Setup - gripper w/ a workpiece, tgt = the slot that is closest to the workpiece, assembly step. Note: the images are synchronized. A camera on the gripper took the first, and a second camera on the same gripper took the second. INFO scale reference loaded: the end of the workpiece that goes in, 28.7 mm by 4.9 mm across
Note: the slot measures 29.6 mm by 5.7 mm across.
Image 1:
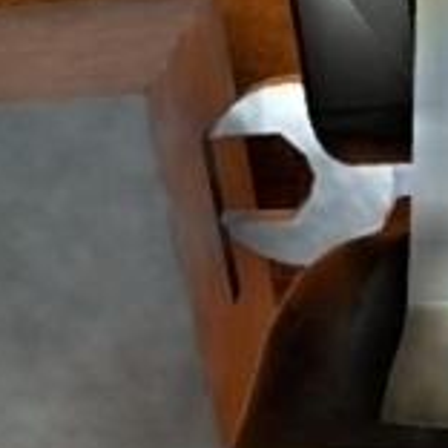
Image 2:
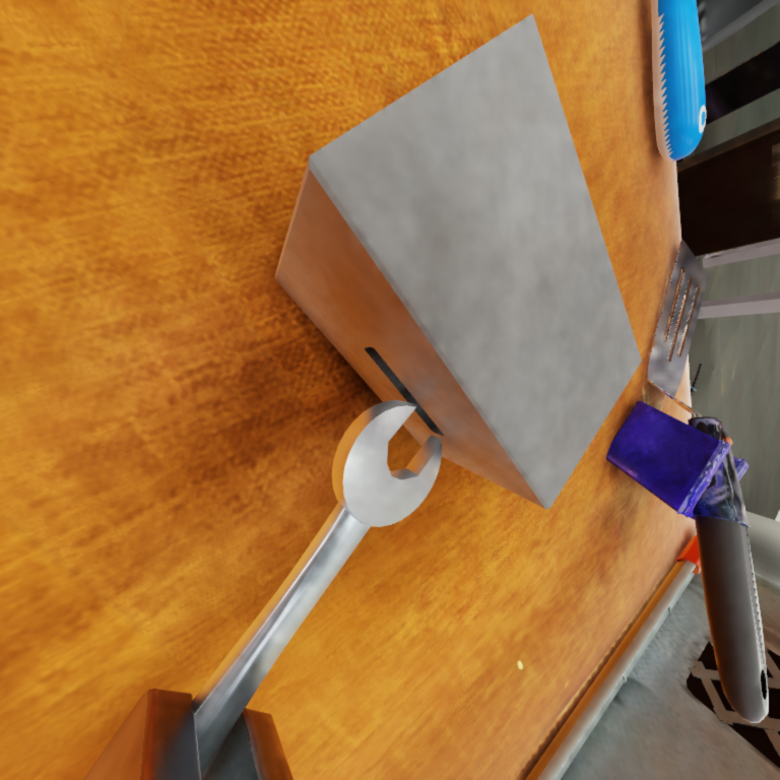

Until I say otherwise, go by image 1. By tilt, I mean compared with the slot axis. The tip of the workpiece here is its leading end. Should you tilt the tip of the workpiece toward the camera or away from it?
toward
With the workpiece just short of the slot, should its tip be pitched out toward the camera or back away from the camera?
Out toward the camera
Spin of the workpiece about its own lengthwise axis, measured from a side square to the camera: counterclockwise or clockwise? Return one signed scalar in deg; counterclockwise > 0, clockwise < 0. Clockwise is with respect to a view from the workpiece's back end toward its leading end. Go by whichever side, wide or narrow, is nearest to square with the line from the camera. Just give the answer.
+17
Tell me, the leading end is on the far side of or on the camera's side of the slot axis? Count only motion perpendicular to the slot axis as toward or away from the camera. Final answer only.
camera's side
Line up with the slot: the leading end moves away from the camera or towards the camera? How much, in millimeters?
away, 4 mm
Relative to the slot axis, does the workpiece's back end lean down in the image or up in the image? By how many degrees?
up, 1 degree
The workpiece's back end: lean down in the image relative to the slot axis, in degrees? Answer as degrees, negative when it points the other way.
-1
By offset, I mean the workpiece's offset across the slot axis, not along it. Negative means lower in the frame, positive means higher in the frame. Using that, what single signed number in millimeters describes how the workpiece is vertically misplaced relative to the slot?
+6 mm
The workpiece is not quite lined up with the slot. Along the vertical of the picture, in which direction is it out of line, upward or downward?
Upward
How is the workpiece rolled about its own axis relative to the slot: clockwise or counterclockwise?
clockwise
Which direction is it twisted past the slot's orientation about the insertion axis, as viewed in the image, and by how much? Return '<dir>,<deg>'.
clockwise,9
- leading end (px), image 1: (215, 179)
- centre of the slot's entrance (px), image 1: (221, 218)
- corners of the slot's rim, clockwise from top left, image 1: (208, 124), (241, 290), (234, 309), (200, 140)
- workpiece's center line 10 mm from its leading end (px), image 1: (280, 173)
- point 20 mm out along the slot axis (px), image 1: (352, 209)
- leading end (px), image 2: (424, 418)
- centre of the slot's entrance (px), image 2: (406, 394)
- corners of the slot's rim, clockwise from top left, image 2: (363, 347), (373, 346), (445, 436), (432, 431)
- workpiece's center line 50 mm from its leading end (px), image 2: (277, 623)
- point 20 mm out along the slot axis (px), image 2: (347, 458)
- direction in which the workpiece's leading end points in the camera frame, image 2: [0.59, -0.74, 0.31]
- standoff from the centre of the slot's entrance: 1 mm
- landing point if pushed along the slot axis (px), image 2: (426, 416)
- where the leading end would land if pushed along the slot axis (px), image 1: (211, 179)
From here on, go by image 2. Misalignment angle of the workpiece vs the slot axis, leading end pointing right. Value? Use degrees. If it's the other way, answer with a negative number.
-5
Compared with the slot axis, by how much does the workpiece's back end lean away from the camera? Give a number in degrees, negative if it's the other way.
-2
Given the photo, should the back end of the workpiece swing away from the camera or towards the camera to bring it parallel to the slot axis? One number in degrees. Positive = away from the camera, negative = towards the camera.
+2
